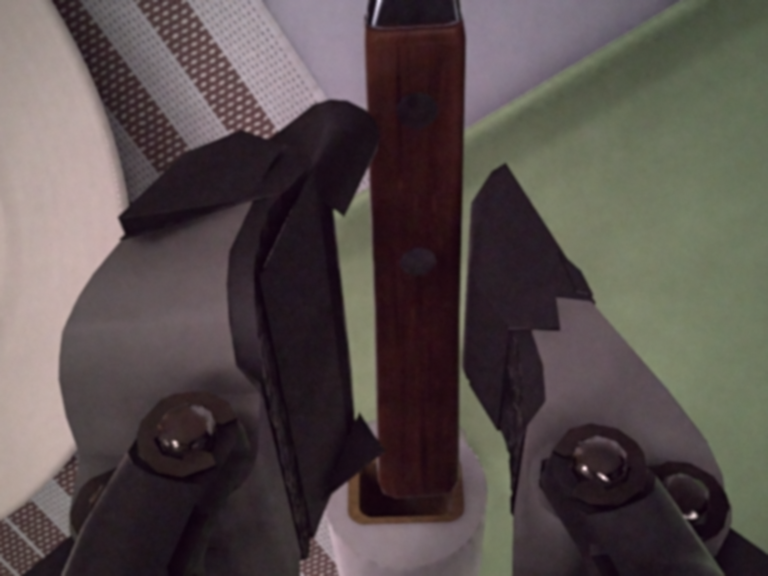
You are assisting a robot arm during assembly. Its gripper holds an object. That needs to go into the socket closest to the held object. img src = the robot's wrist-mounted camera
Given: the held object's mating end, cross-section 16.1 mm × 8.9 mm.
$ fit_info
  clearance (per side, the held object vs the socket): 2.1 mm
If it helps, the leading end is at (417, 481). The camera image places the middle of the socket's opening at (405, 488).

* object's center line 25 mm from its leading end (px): (417, 400)
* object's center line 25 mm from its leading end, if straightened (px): (416, 416)
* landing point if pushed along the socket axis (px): (418, 509)
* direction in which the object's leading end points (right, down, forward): [0.03, 0.74, 0.67]
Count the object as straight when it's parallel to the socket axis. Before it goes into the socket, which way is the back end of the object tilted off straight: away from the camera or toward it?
The back end is tilted 8° away from the camera.
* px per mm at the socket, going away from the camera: 4.2
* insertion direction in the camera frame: [0.04, 0.64, 0.77]
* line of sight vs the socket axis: 27°
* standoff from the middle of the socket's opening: 12.7 mm
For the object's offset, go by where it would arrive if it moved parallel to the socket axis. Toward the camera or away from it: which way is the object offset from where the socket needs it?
Toward
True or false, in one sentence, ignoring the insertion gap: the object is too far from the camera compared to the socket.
False, it is not too far from the camera.
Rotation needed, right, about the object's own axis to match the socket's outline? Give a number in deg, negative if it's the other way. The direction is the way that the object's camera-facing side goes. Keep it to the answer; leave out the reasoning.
-3
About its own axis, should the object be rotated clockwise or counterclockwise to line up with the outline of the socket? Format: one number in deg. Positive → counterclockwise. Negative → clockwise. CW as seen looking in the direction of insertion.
-3
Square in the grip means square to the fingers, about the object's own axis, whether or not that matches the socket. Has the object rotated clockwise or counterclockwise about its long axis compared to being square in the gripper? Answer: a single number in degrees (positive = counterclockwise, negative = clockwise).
4
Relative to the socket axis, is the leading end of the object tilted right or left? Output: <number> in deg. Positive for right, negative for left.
-1
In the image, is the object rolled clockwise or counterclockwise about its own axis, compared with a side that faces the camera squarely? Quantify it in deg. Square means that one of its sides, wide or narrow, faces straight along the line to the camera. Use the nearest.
4° counterclockwise
